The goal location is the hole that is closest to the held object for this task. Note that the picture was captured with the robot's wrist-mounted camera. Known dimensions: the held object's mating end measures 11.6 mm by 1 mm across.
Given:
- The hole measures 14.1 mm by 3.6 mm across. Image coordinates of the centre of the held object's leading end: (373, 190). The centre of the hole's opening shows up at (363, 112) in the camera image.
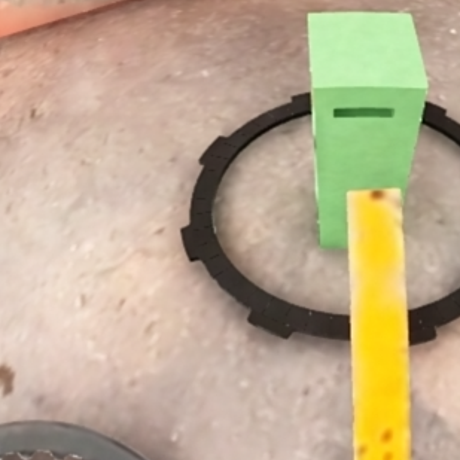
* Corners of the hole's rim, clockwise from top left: (332, 108), (395, 108), (393, 117), (332, 117)
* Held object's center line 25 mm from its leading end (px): (378, 287)
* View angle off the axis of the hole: 44°
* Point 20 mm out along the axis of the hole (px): (370, 170)
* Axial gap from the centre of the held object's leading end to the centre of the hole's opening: 24 mm
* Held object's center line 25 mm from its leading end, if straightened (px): (383, 282)
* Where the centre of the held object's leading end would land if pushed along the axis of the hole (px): (365, 118)

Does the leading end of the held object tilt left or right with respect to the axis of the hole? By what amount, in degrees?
Right, 2°

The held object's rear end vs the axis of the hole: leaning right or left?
Left

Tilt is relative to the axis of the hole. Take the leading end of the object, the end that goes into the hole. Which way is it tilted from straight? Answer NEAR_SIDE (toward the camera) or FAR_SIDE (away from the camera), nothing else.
NEAR_SIDE

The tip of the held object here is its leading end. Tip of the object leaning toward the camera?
Yes

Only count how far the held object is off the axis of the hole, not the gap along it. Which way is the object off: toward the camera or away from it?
Away from the camera, 2 mm.

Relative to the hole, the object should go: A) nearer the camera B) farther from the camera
A
